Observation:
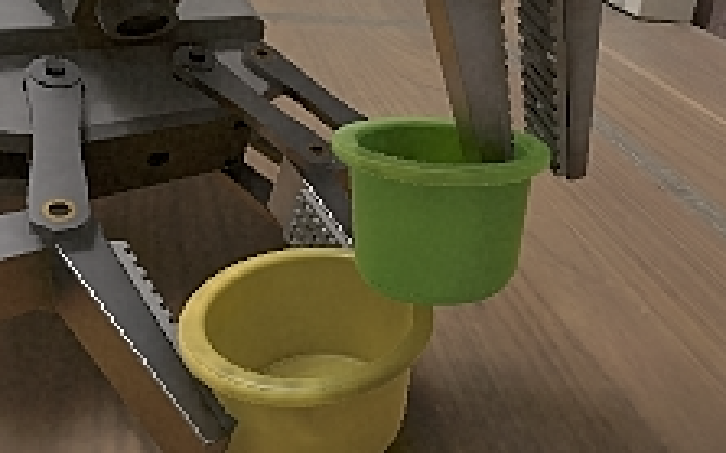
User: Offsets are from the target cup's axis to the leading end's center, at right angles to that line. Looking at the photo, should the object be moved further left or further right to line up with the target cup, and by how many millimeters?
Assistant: Further left, 28 mm
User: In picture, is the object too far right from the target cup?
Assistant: Yes
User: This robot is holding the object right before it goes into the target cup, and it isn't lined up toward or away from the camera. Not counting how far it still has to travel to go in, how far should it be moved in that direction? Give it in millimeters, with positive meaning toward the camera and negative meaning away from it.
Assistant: +9 mm
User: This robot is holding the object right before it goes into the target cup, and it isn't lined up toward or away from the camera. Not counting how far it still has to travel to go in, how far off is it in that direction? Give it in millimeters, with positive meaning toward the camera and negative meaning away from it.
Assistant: -9 mm
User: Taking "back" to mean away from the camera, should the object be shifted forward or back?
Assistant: forward
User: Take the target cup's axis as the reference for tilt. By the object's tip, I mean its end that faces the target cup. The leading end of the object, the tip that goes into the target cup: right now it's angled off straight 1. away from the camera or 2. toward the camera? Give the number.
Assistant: 2
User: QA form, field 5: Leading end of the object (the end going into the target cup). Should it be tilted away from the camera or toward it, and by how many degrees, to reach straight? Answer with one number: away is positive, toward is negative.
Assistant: 9°
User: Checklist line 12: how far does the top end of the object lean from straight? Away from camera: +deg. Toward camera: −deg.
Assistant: 9°
